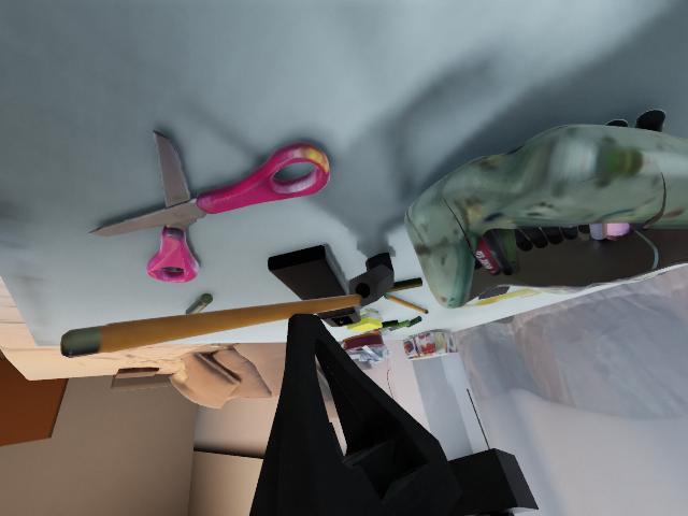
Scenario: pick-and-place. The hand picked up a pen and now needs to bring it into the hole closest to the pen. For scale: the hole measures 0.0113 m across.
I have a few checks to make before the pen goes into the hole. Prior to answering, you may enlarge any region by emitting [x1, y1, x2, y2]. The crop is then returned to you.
[290, 260, 400, 370]
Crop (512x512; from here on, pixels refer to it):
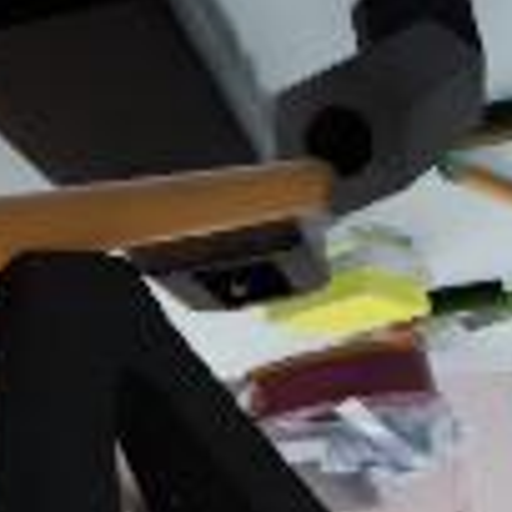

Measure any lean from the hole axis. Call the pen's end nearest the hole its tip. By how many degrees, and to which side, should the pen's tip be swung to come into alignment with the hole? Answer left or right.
8 degrees, left

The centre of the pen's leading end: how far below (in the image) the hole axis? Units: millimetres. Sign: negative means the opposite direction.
+3.3

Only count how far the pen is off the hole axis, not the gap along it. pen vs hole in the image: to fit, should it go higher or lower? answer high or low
high

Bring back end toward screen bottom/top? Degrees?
Toward screen bottom, 10°

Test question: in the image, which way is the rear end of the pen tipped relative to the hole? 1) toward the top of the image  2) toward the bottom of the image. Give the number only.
1
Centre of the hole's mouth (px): (337, 141)
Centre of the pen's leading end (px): (319, 184)
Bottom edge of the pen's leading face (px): (316, 210)
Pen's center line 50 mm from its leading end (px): (85, 220)
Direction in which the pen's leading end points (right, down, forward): [0.55, 0.06, 0.83]
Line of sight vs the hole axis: 27 degrees
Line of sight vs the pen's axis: 31 degrees
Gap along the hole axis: 10.6 mm
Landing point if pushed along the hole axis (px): (347, 164)
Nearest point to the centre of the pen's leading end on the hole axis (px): (309, 160)
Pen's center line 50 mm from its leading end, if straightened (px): (133, 316)
